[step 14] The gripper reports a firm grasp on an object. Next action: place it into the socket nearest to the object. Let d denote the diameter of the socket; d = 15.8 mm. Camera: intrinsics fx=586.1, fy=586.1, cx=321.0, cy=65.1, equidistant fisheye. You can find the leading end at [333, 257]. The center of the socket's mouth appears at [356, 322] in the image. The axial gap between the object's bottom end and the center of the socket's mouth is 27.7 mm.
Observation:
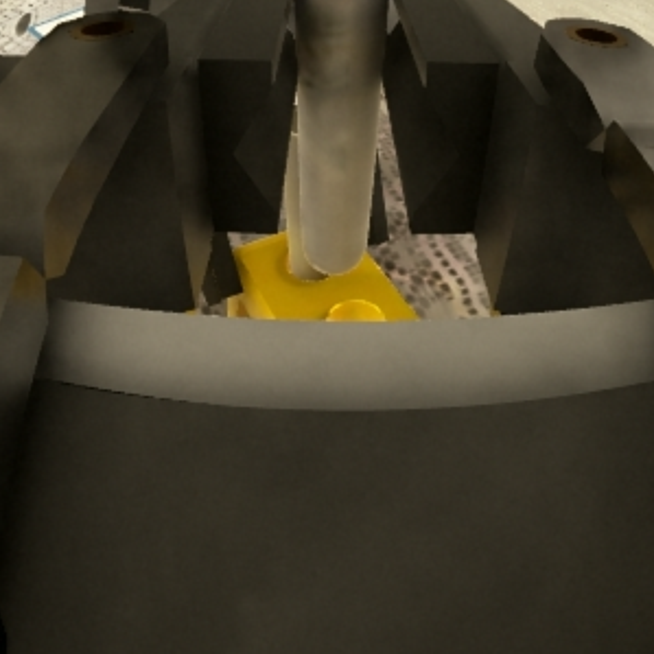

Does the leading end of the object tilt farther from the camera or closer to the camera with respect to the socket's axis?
Farther
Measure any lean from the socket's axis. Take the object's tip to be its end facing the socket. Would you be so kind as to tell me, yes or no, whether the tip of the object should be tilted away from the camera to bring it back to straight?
No
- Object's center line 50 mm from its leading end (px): [339, 93]
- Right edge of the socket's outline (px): [384, 323]
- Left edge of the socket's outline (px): [327, 321]
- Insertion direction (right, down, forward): [0.00, 0.88, 0.48]
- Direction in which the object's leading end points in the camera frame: [-0.01, 0.85, 0.53]
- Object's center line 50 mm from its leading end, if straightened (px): [336, 86]
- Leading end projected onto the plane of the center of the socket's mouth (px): [332, 322]
